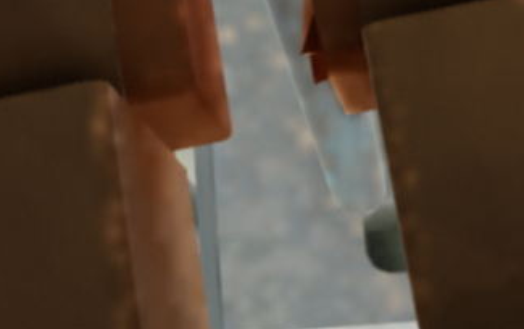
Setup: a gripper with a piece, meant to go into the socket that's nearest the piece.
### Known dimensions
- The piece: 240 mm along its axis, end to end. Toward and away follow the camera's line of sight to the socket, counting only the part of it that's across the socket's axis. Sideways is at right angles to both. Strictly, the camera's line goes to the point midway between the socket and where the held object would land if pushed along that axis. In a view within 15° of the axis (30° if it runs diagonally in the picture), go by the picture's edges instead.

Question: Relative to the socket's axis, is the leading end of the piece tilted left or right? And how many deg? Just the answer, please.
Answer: Right, 7°

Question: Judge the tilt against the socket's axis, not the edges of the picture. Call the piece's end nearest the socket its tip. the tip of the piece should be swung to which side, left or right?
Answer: left

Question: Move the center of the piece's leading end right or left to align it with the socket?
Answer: Right

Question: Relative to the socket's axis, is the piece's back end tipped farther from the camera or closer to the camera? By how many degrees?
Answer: Closer, 10°

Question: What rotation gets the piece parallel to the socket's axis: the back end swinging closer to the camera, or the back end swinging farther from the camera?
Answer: Farther
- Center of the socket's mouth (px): [398, 234]
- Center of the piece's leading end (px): [358, 183]
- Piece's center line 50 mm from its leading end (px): [333, 100]
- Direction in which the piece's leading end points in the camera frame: [0.03, 0.37, 0.93]
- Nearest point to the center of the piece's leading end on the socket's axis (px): [424, 194]
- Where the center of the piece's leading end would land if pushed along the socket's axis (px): [337, 224]
